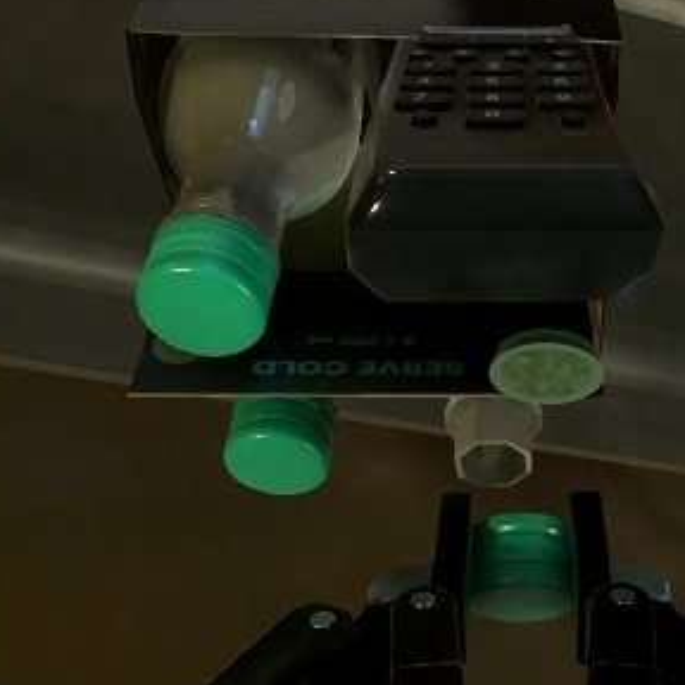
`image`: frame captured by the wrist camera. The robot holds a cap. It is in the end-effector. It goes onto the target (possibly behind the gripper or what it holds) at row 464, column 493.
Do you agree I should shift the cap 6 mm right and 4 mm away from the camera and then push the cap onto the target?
Not yet. That move goes the wrong way. Swing the cap's rear end 8.2° toward the camera, pivoting on its leading end. Move the cap 6 mm left and 4 mm away from the camera. Then slide it straight on.
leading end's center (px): (520, 536)
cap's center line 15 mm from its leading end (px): (521, 597)
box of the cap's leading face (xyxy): [465, 511, 575, 558]
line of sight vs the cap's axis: 64.7°
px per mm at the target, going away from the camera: 2.4
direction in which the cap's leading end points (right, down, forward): [-0.02, -0.85, 0.52]
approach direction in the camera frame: [-0.03, -0.77, 0.64]
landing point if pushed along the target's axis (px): (519, 454)
